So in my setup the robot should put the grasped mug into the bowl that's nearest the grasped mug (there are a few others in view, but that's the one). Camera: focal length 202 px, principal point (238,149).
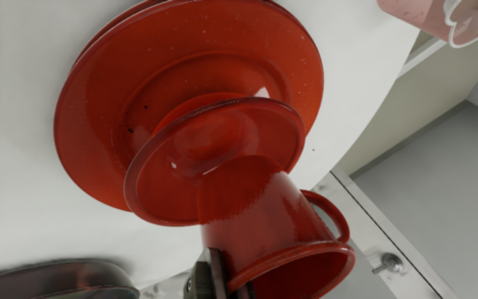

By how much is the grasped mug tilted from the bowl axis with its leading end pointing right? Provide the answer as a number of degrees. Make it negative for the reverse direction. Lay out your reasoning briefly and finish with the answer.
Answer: Leading end at (242,190)
50 mm back along its center line: (264,243)
If it were straight, that would be at (270,246)
The difference has a component of 4.3 px left
At about 1.43 px/mm, that's 4.3 / 1.43 = 3.0 mm
Its tail end leans asin(3.0 / 50) = 3° that way, so its leading end points right
Answer: 3
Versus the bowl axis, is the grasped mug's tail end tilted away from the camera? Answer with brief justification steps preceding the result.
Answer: If it were straight, the grasped mug would be seen about 63° from end-on
It's seen about 50° from end-on
Its tail end leans 63 - 50 = 13° towards the camera, so its leading end points away from the camera
Answer: no
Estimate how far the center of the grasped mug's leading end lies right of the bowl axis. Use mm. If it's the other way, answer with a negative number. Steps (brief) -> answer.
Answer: Leading end at (242,190), bowl at (228,177)
Gap along the axis ≈ 17.2 mm
Pushed straight in, it lands at (234,175)
Its miss has a component of 7.0 px right
Scale that way ≈ 1.09 px/mm
Offset = 7.0 / 1.09 = 6.4 mm
Answer: 6.4
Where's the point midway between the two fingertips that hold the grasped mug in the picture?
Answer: (213,257)
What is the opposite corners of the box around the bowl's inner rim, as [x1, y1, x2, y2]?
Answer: [136, 108, 300, 222]
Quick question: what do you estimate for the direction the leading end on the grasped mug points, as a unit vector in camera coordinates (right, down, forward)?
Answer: [-0.28, -0.57, 0.77]
